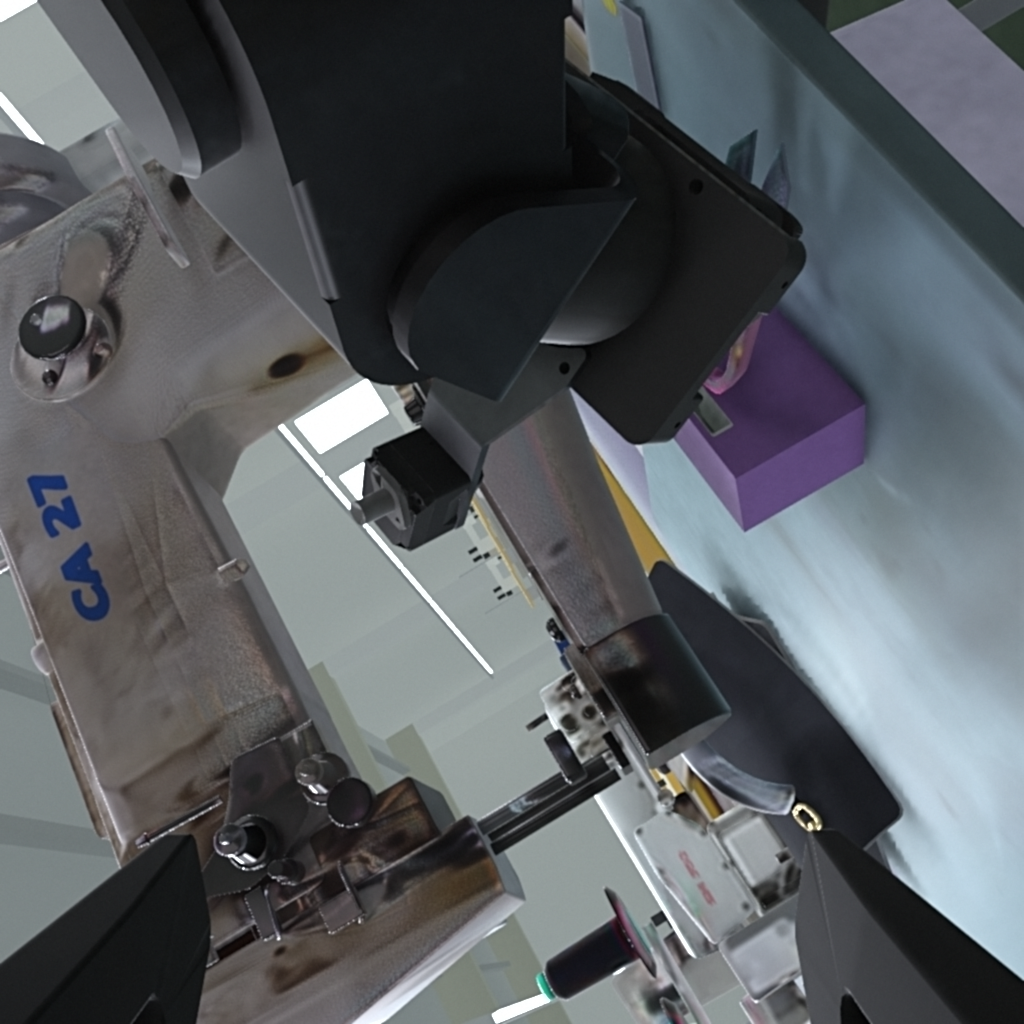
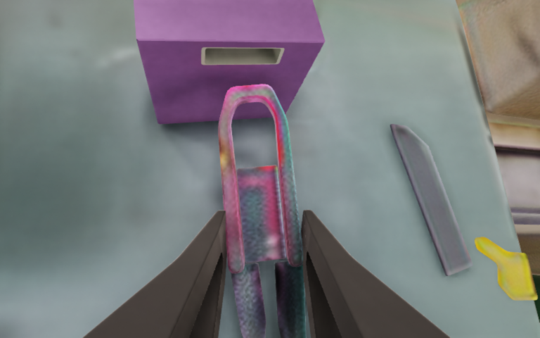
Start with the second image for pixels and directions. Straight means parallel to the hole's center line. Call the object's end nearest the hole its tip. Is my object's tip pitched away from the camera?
No.
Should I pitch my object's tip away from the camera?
Yes.
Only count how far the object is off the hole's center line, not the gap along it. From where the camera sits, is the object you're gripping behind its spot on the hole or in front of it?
Behind
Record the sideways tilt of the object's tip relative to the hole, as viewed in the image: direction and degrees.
Right, 5.7°
